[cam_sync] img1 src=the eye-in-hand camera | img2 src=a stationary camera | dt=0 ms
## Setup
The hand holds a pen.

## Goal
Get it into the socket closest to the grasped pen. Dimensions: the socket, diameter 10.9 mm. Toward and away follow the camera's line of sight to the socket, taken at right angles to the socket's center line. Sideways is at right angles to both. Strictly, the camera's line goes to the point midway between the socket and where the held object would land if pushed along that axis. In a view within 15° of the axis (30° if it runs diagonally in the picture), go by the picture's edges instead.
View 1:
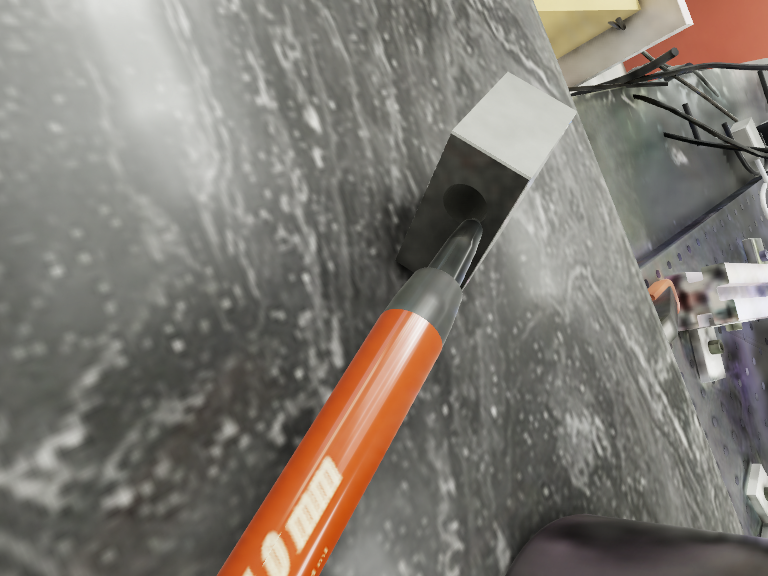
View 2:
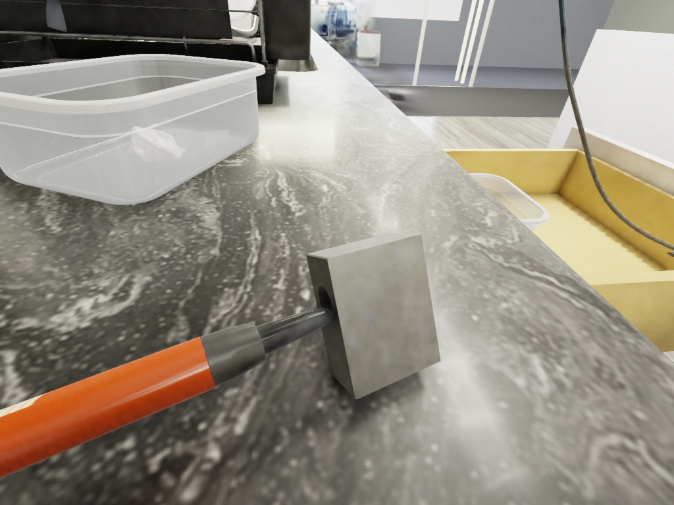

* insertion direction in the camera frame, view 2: [0.90, -0.23, 0.38]
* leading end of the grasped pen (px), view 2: (331, 312)
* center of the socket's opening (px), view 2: (325, 302)
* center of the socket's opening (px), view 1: (464, 204)
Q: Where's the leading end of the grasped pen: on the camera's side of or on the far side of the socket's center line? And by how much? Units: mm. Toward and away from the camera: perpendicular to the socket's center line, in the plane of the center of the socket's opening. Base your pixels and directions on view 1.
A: far side, 2.0 mm
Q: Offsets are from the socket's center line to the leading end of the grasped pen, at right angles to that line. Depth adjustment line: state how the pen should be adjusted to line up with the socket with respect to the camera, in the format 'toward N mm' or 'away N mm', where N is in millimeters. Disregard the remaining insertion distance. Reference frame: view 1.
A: toward 2.0 mm
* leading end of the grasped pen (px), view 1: (475, 221)
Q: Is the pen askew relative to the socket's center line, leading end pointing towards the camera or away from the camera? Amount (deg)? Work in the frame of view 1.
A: towards, 1°
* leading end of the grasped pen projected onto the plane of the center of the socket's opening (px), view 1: (475, 221)
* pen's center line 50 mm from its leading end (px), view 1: (378, 387)
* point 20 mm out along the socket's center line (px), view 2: (262, 322)
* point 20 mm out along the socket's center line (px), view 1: (425, 255)
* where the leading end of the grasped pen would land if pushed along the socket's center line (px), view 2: (331, 312)
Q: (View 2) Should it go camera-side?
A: No.
